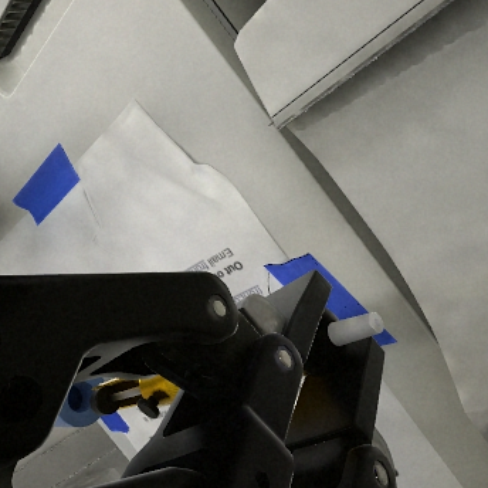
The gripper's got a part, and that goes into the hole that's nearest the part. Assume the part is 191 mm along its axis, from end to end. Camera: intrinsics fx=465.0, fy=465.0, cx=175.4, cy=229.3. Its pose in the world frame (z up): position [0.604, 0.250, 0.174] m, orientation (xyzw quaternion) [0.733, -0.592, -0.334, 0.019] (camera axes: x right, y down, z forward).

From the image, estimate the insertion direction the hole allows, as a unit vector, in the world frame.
[-0.74, 0.61, -0.26]

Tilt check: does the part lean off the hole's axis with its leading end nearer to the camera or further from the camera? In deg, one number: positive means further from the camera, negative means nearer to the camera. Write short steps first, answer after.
If it were straight, the part would be seen about 20° from end-on
It's seen about 22° from end-on
Its rear end leans 22 - 20 = 2° further from the camera, so its leading end points nearer to the camera
=> -2

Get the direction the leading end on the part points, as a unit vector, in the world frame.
[-0.77, 0.60, -0.21]

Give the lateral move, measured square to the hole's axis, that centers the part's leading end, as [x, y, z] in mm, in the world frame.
[2.4, 2.1, -1.8]

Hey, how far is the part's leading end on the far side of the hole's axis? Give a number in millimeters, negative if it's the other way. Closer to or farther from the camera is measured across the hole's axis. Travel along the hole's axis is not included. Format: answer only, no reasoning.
0.4

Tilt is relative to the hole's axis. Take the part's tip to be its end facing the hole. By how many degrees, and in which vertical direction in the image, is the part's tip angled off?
3° down

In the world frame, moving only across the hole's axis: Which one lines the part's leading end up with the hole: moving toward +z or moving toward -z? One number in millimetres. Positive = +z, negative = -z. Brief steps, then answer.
Move toward the bottom of the picture ≈ -3.6 mm, along [-0.63, -0.52, 0.58]
Move further from the camera ≈ -0.4 mm, along [-0.22, -0.59, -0.77]
z: -3.6 × 0.58 + -0.4 × -0.77 = -1.8 mm
=> -1.8

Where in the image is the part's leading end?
(102, 399)

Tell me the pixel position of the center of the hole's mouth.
(82, 396)

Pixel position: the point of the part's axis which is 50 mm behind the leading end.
(140, 389)

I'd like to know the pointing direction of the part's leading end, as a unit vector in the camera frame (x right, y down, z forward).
[-0.49, 0.39, 0.78]

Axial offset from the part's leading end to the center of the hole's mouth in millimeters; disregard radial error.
Unclear from this far: roughly 28 to 61 mm. A closer look would help.

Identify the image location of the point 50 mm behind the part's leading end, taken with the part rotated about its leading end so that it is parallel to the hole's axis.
(138, 395)

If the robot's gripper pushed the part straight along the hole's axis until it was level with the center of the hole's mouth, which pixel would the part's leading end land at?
(83, 402)
